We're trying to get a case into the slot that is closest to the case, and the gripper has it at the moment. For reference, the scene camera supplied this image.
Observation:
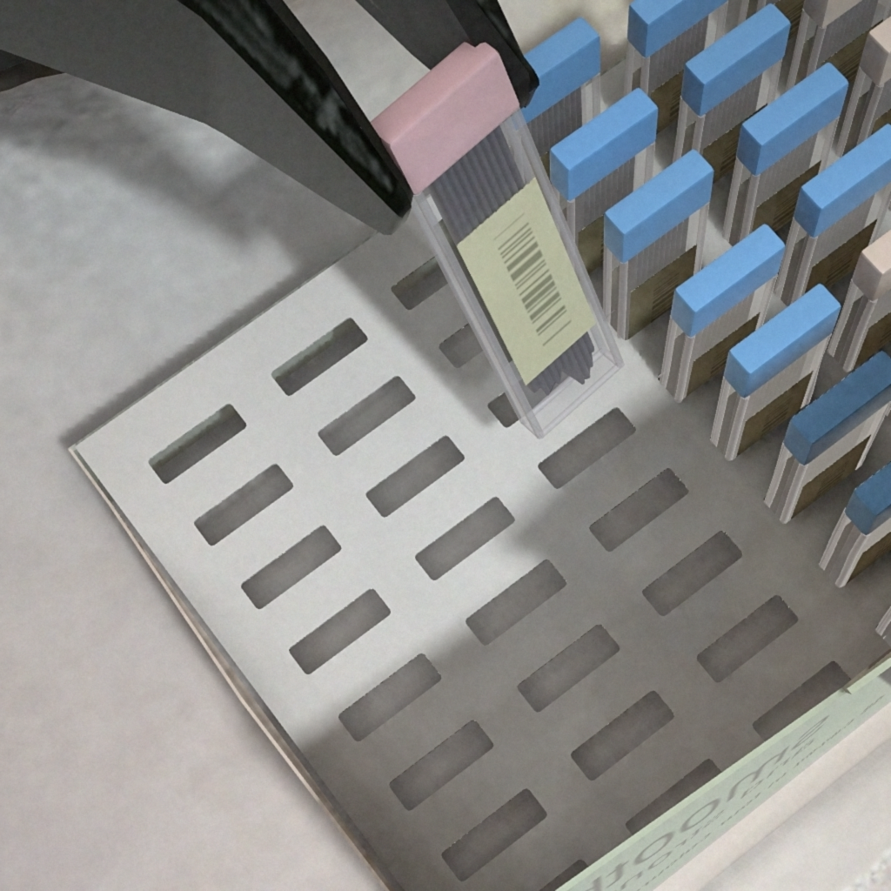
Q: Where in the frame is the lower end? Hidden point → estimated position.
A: (573, 394)
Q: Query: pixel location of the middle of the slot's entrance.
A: (586, 447)
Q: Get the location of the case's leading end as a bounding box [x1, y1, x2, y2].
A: [519, 347, 627, 443]
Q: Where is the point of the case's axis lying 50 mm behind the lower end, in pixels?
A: (484, 201)
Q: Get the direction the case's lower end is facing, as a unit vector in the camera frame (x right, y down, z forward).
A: [0.29, 0.49, 0.82]
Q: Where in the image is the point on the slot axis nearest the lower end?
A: (588, 380)
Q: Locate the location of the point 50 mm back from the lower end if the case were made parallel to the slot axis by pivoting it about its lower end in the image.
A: (574, 255)
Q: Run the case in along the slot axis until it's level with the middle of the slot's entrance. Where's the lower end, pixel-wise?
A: (572, 461)
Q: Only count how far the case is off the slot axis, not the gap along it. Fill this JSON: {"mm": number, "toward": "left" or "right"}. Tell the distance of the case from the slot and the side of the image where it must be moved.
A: {"mm": 2.4, "toward": "right"}
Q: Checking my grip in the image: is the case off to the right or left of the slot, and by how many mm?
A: Left, 2.4 mm
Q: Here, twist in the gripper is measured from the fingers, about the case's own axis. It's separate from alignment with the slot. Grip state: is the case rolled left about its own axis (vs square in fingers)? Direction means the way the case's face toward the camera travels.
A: yes
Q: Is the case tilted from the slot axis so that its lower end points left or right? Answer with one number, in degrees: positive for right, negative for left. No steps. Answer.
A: 13.9
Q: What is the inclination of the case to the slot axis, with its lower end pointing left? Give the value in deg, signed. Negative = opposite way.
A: -13.9
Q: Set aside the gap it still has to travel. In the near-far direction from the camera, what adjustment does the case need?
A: Move it farther from the camera.
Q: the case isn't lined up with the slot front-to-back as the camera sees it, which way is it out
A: forward, toward the camera
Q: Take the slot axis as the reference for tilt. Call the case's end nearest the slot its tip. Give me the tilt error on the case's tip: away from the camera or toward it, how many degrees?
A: Toward the camera, 10.5°
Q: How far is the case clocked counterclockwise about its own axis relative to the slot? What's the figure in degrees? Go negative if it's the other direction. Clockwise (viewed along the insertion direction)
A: 4.1
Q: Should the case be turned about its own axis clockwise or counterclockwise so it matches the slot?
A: clockwise
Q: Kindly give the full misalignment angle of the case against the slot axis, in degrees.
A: 17.4°
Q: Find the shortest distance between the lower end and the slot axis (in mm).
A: 3.4 mm
